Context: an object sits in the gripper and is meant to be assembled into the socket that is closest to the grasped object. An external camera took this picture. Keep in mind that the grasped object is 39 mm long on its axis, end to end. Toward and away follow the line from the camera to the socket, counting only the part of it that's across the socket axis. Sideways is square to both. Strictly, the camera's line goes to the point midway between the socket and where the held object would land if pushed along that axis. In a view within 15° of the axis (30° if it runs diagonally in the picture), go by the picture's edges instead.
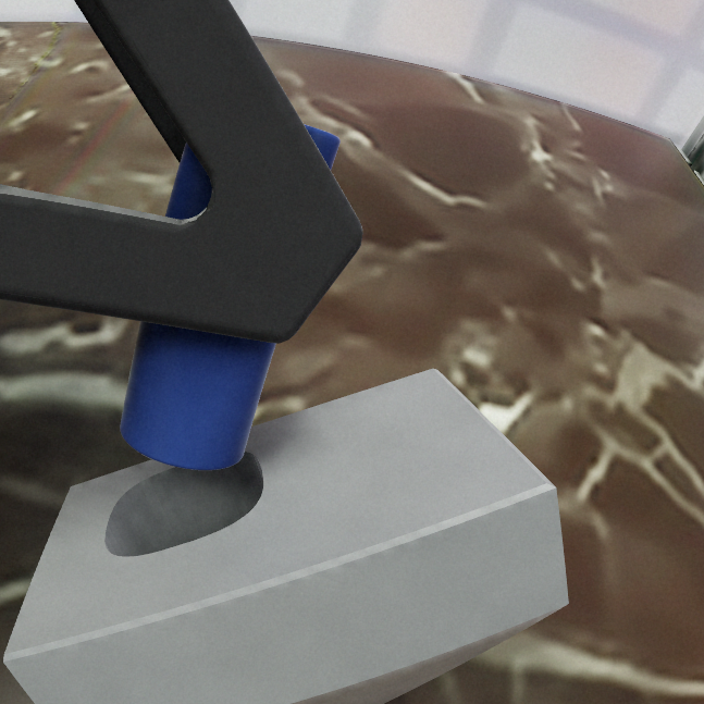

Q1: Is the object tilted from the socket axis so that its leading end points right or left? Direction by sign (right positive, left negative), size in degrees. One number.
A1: -31
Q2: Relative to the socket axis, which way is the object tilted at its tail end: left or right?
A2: Right
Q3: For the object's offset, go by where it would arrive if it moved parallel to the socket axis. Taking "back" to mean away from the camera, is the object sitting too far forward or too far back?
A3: too far back
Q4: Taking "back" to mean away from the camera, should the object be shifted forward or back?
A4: forward
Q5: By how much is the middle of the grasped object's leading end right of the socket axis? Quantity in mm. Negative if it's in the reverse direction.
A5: 3
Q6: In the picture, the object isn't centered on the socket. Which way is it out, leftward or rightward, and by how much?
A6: Rightward, 3 mm
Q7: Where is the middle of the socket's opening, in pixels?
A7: (183, 499)
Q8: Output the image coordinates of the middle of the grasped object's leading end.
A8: (181, 440)
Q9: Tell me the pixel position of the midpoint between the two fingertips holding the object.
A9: (307, 286)
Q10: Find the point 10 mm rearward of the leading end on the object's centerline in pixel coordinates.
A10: (199, 364)
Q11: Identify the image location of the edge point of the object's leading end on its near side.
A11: (191, 471)
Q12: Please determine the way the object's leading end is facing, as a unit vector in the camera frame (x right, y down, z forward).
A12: [-0.31, 0.91, 0.29]
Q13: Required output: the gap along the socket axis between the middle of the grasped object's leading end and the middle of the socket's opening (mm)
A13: 7 mm
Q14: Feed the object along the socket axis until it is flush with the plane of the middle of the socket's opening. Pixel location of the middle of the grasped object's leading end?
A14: (202, 488)
